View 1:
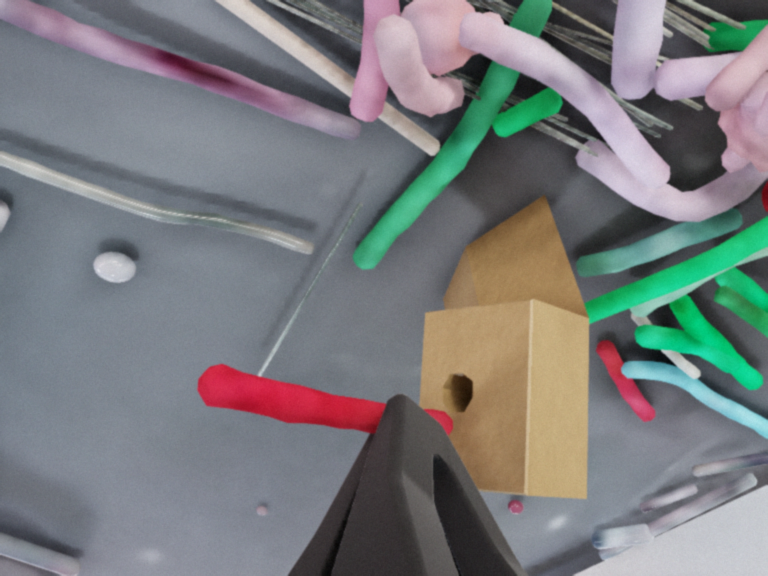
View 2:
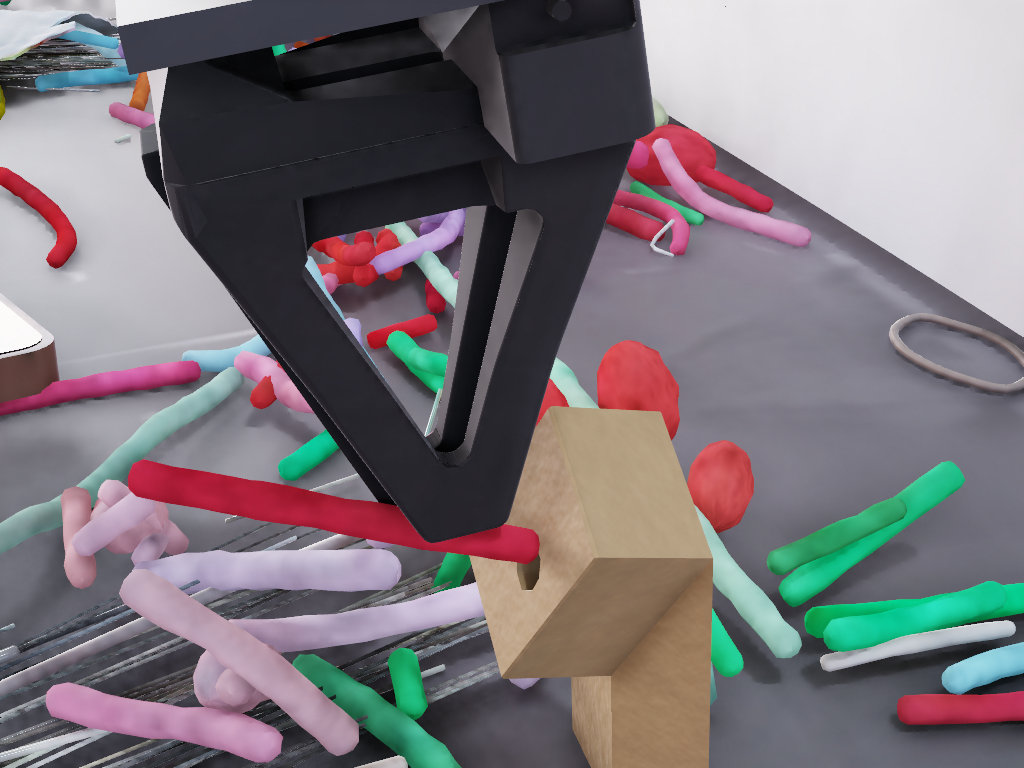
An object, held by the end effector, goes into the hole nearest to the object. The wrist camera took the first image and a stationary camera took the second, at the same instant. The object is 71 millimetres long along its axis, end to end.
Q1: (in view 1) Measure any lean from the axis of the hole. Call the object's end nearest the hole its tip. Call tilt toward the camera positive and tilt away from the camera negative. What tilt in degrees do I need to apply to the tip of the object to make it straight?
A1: +10°
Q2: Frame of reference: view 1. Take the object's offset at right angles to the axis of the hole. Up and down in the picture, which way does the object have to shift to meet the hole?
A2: Up
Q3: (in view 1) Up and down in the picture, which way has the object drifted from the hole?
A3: Down
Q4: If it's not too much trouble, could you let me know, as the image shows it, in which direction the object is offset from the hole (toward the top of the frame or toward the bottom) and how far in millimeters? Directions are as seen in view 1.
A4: Toward the bottom of the frame, 8 mm
